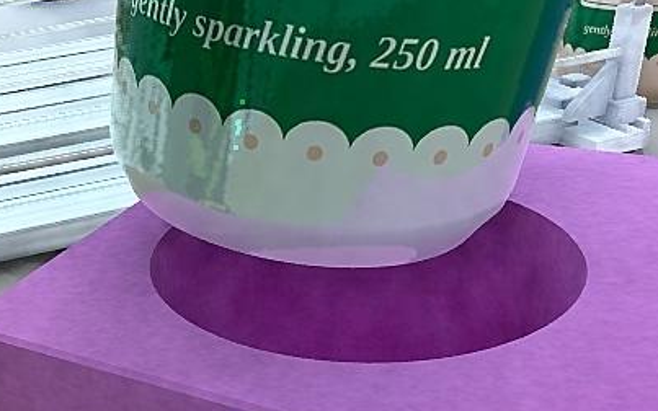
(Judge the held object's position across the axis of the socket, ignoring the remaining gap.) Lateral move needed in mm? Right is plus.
7.8 mm
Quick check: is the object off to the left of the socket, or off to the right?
It's off to the left.
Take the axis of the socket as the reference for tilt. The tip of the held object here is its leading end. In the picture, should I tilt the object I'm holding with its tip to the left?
No
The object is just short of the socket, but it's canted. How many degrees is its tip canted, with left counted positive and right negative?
+9°
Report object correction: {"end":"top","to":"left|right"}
{"end":"top","to":"left"}
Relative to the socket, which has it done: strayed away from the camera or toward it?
away
